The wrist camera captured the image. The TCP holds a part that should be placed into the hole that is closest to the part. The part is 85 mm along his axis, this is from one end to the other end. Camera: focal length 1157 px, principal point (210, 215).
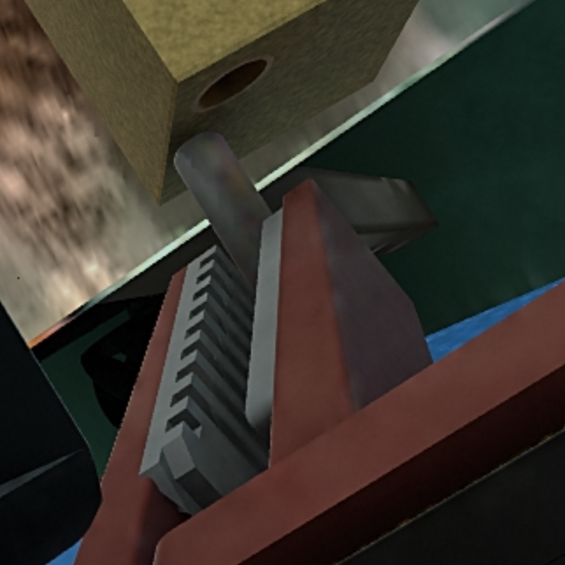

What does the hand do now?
Move the part 7.4 mm to the right and 7.1 mm nearer to the camera. Then push it straight in.
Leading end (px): (190, 140)
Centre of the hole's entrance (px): (232, 83)
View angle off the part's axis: 75.4°
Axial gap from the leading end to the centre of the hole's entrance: 0.7 mm
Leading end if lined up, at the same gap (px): (236, 89)
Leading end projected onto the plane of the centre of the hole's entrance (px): (187, 135)
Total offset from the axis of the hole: 10.2 mm
